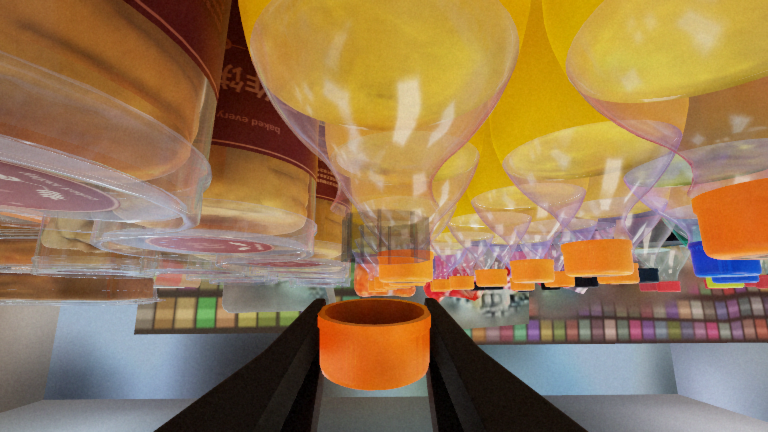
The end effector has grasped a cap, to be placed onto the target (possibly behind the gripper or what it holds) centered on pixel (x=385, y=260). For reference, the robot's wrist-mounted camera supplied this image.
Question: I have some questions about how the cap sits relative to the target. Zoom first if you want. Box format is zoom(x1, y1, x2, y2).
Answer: zoom(260, 220, 460, 420)
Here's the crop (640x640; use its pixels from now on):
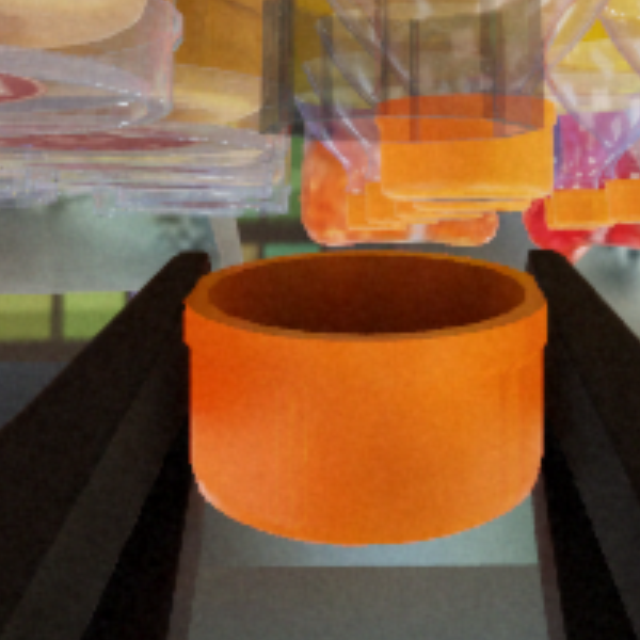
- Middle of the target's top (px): (400, 130)
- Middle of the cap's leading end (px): (367, 289)
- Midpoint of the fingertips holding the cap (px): (369, 298)
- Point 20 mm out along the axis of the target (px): (401, 358)
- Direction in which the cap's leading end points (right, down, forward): [0.00, -1.00, 0.01]
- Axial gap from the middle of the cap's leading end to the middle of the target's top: 0.0140 m
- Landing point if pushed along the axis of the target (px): (368, 128)
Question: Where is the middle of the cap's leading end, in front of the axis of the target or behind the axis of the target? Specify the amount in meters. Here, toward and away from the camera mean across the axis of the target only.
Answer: Hard to tell from this view: probably between 0.0080 m in front and 0.0050 m behind. I'd look again from closer, or from another side.
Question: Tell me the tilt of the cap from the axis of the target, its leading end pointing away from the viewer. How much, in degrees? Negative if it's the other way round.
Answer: -12
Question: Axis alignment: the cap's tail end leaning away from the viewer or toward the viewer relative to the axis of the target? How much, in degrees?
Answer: Away, 12 degrees
